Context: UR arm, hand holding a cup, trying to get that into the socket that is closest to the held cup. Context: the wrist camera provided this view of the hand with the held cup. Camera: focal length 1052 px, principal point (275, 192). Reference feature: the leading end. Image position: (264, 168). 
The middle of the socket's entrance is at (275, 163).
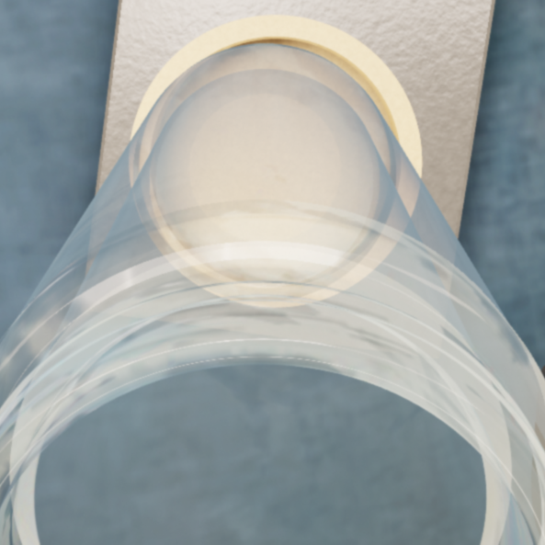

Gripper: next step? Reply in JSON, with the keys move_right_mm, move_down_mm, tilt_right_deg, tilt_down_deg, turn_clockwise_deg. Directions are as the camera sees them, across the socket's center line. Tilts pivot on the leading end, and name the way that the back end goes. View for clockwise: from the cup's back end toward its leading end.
{"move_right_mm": 2.7, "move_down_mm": -1.0, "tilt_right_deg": -1, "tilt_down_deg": -9, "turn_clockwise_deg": 0}
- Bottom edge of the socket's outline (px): (275, 287)
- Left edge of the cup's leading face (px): (139, 169)
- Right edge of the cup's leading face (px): (390, 168)
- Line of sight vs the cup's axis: 13°
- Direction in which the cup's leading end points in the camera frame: [-0.01, -0.24, 0.97]
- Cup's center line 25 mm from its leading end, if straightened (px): (263, 176)
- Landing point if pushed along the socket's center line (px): (265, 166)
